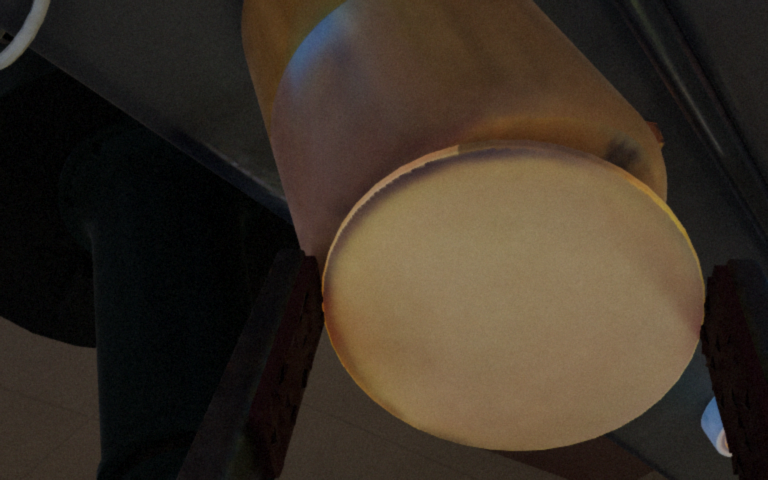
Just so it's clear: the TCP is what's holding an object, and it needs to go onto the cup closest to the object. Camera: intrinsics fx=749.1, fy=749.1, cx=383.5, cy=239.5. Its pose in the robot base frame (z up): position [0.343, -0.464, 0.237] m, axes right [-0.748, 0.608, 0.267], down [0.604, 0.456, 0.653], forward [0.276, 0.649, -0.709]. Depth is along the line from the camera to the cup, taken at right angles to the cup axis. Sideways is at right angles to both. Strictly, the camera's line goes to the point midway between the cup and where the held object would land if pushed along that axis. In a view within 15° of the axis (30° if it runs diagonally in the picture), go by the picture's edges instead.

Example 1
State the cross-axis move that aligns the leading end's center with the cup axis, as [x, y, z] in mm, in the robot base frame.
[-1.2, 12.9, 0.0]
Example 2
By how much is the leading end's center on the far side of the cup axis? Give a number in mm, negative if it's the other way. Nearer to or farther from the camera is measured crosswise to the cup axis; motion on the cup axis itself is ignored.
-12.3
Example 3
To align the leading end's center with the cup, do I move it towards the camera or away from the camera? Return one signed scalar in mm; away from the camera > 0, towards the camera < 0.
12.3
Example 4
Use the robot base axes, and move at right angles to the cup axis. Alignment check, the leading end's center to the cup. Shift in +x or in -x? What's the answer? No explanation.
-x
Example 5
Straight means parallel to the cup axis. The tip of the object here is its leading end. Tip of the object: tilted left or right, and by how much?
Right by 16°
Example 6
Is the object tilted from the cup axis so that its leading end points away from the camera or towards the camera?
away
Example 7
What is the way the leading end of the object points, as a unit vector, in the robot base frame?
[-0.19, 0.40, -0.90]
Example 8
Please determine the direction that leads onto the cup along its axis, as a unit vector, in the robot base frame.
[0.00, 0.00, -1.00]
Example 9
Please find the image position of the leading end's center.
(505, 309)
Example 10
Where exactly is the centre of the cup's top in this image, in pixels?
(508, 272)
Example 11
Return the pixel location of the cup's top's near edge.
(450, 162)
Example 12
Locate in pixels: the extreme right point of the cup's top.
(659, 191)
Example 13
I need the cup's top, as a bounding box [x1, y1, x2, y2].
[349, 133, 660, 377]
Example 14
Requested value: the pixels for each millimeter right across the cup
4.5
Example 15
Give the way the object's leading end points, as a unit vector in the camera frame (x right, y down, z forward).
[0.15, -0.52, 0.84]
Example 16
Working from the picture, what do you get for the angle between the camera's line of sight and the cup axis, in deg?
51°
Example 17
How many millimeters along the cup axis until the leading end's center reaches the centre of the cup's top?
17.8 mm
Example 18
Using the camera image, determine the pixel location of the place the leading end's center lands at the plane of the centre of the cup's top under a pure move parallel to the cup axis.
(473, 249)
